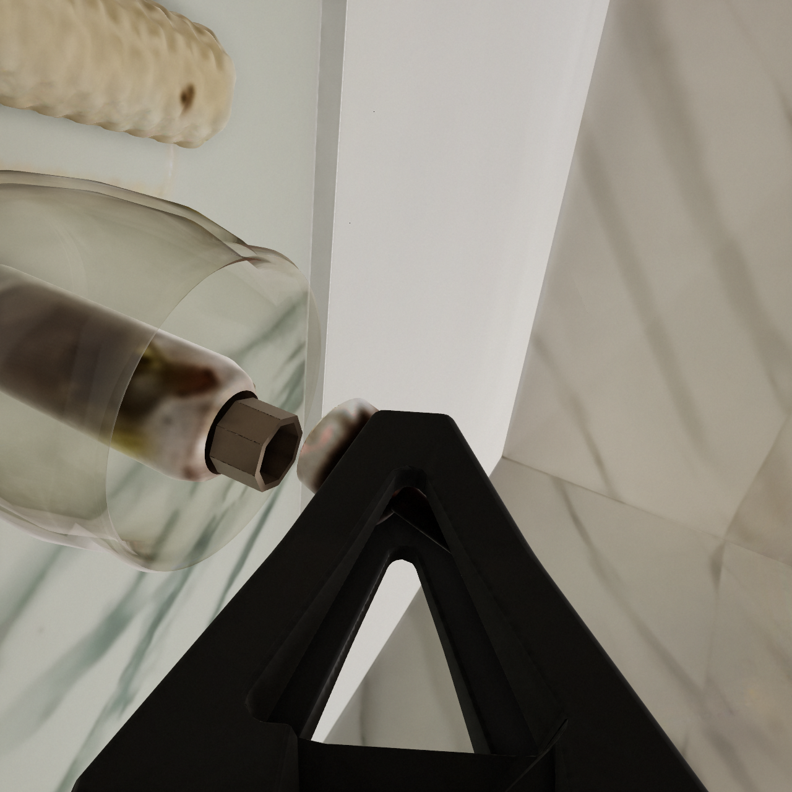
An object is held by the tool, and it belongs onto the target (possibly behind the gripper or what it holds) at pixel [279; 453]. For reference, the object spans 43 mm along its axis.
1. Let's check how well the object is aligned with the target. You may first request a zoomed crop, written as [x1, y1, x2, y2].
[220, 300, 550, 630]
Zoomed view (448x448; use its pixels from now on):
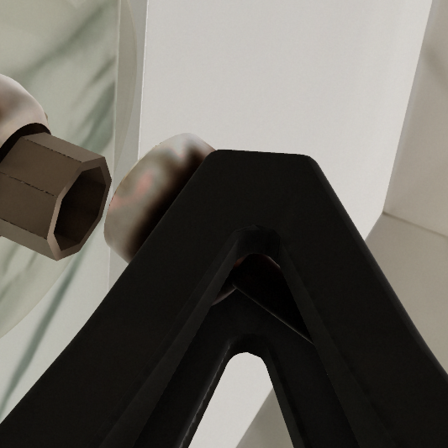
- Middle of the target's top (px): (80, 208)
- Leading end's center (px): (150, 188)
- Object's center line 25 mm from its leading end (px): (279, 294)
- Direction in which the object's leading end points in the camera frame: [-0.73, -0.54, 0.42]
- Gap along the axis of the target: 6.1 mm
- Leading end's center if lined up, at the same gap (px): (117, 224)
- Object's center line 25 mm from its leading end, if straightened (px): (308, 253)
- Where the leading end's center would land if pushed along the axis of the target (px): (114, 173)
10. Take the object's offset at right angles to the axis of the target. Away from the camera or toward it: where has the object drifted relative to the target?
Away from it
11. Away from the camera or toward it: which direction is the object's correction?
Toward the camera.
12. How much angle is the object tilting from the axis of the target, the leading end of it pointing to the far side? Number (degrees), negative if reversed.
+5
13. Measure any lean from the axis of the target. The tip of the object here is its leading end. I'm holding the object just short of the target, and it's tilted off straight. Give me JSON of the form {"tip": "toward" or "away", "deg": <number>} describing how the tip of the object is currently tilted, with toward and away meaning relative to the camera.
{"tip": "away", "deg": 5}
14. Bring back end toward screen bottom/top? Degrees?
Toward screen top, 15°
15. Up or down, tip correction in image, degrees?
Down 15°
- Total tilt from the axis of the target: 16°
